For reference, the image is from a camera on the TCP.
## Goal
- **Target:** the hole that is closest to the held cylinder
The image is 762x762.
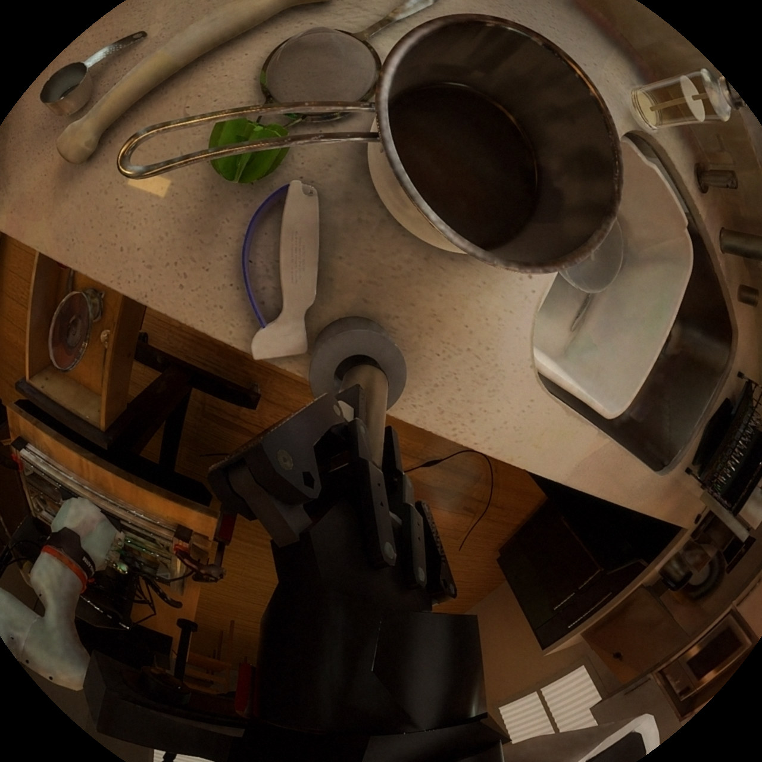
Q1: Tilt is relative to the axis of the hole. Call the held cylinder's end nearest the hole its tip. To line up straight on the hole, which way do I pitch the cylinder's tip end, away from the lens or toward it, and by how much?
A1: Away from the lens, 9°
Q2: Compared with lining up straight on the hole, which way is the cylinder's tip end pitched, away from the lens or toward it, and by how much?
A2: Toward the lens, 9°
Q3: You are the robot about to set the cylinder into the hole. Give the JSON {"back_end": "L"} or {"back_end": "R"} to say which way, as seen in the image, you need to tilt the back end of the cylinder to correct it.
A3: {"back_end": "R"}
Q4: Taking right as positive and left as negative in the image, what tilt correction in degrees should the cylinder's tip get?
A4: -15°
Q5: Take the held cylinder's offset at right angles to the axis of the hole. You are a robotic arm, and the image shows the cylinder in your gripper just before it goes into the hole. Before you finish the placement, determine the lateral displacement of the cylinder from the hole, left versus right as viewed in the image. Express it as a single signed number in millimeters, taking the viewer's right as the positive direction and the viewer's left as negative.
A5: +4.1 mm
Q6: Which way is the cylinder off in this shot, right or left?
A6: It's off to the right.
